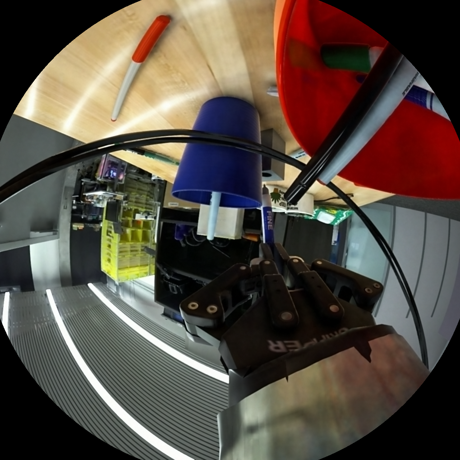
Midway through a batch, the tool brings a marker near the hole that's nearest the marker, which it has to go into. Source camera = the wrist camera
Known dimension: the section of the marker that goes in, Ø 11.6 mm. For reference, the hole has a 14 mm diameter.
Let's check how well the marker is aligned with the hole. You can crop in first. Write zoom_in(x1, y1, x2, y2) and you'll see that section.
zoom_in(240, 150, 340, 250)
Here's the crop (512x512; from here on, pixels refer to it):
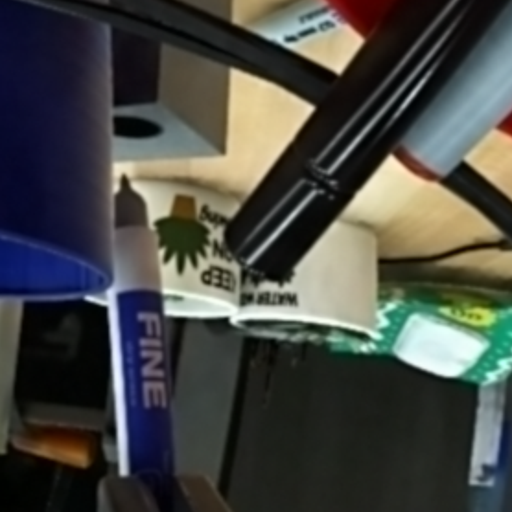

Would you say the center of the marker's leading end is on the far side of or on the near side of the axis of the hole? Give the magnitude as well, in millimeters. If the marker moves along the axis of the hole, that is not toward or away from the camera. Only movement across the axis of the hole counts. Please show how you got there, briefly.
Leading end at (123, 173), hole at (128, 127)
Gap along the axis ≈ 11.2 mm
Pushed straight in, it lands at (127, 125)
Its miss has a component of 1.6 px to the near side
Scale that way ≈ 1.48 px/mm
Offset = 1.6 / 1.48 = 1.1 mm
Answer: Near side, 1.1 mm

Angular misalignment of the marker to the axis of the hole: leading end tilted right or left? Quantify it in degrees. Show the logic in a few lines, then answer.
Leading end at (123, 173)
50 mm back along its center line: (142, 399)
If it were straight, that would be at (100, 403)
The difference has a component of 41.1 px right
At about 4.86 px/mm, that's 41.1 / 4.86 = 8.5 mm
Its rear end leans asin(8.5 / 50) = 10° that way, so its leading end points left
Answer: Left, 10 degrees

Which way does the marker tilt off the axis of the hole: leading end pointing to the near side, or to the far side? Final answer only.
Far side

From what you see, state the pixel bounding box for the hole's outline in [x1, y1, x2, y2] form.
[97, 116, 160, 137]

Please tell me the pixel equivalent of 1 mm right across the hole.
4.5

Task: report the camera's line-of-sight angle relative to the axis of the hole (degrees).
71 degrees

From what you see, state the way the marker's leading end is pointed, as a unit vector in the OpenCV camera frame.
[-0.02, -0.98, 0.20]

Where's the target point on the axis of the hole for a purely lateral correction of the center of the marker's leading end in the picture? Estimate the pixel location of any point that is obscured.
(124, 175)
